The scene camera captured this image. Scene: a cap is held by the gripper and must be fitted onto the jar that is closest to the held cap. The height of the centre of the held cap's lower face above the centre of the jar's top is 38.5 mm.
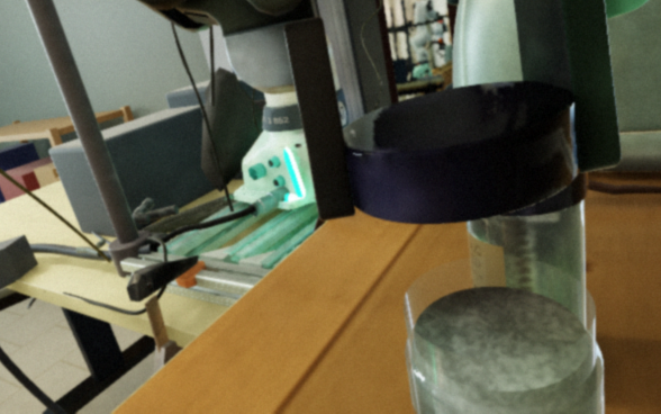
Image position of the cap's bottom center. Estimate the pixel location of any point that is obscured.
(456, 173)

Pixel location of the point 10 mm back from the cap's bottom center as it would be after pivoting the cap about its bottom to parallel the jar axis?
(451, 126)

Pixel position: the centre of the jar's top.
(495, 331)

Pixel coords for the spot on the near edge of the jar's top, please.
(503, 392)

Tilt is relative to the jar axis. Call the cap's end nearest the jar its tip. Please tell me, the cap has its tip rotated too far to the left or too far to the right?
Too far to the right.

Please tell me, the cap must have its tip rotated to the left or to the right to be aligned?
To the left.

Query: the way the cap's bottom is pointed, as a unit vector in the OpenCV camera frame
[0.25, 0.91, 0.34]

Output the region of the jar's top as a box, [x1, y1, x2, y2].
[413, 286, 589, 391]

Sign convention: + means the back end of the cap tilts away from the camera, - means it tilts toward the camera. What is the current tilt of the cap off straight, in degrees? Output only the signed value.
-2

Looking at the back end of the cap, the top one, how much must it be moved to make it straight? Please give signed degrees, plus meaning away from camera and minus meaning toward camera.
+2°

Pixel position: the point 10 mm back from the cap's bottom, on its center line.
(448, 126)

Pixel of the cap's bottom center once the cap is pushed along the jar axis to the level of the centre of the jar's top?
(472, 329)

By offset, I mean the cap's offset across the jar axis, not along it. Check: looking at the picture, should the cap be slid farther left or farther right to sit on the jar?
Farther right

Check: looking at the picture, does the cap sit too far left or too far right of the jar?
Too far left

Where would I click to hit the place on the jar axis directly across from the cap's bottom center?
(481, 171)
